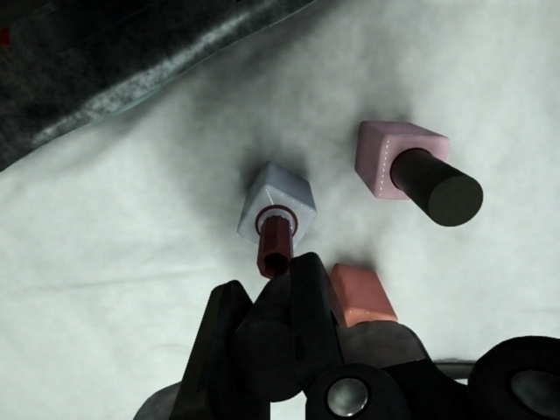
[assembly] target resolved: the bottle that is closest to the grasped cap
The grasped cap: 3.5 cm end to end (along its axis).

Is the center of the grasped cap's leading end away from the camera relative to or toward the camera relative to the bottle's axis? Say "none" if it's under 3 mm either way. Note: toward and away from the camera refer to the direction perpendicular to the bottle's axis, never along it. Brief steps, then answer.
Leading end at [289, 301], bottle at [275, 264]
Gap along the axis ≈ 16.8 mm
Pushed straight on, it lands at [287, 270]
Its miss has a component of 5.5 px away from the camera
Scale that way ≈ 2.54 px/mm
Offset = 5.5 / 2.54 = 2.2 mm
So: none
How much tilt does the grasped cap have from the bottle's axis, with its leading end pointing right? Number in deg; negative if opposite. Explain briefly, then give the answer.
Leading end at [289, 301]
30 mm back along its center line: [273, 350]
If it were straight, that would be at [292, 391]
The difference has a component of 19.3 px left
At about 4.81 px/mm, that's 19.3 / 4.81 = 4.0 mm
Its back end leans asin(4.0 / 30) = 8° that way, so its leading end points right
So: 8
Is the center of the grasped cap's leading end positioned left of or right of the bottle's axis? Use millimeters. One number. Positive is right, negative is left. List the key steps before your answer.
Leading end at [289, 301], bottle at [275, 264]
Gap along the axis ≈ 16.8 mm
Pushed straight on, it lands at [287, 270]
Its miss has a component of 12.4 px right
Scale that way ≈ 2.96 px/mm
Offset = 12.4 / 2.96 = 4.2 mm
So: 4.2
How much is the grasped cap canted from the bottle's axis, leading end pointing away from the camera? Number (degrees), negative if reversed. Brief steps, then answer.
If it were straight, the grasped cap would be seen about 38° from end-on
It's seen about 20° from end-on
Its back end leans 38 - 20 = 18° toward the camera, so its leading end points away from the camera
So: 18
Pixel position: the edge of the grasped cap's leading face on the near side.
[290, 273]
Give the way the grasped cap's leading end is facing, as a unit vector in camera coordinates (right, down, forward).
[0.14, -0.06, 0.99]
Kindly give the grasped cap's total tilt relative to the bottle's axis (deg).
20°
